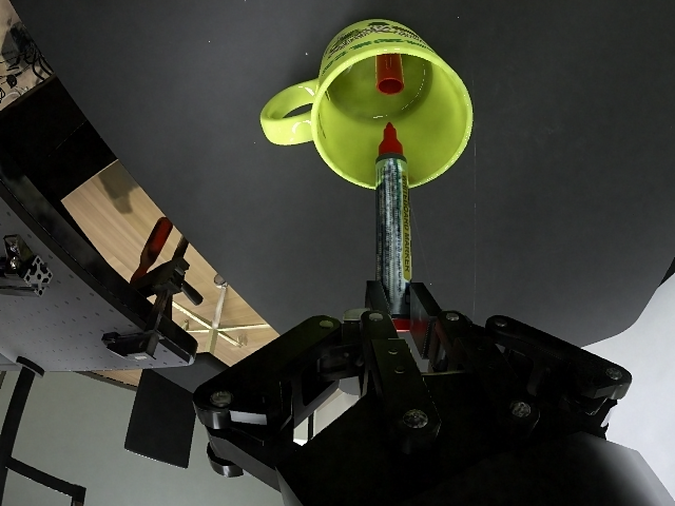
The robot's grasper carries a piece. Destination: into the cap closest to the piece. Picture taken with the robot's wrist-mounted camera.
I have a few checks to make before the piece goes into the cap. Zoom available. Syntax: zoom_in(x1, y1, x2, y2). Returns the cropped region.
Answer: zoom_in(330, 50, 470, 190)
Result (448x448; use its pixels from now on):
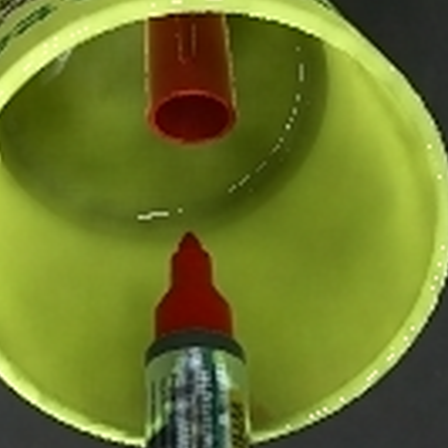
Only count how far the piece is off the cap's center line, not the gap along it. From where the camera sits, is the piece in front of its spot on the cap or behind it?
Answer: in front
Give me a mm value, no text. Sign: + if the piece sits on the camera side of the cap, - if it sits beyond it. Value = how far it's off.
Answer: 2.5
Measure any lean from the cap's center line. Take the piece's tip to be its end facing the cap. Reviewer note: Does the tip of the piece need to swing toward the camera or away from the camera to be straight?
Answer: The tip needs to swing 3° toward the camera.
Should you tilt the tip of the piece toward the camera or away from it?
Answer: toward
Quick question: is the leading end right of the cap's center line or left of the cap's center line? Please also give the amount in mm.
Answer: 1.8 mm left
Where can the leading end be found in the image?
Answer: [189, 232]
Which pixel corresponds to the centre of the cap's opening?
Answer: [192, 118]
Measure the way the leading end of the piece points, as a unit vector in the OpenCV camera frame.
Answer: [0.03, -0.97, 0.25]
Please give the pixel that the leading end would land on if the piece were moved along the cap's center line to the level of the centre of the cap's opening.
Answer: [182, 111]
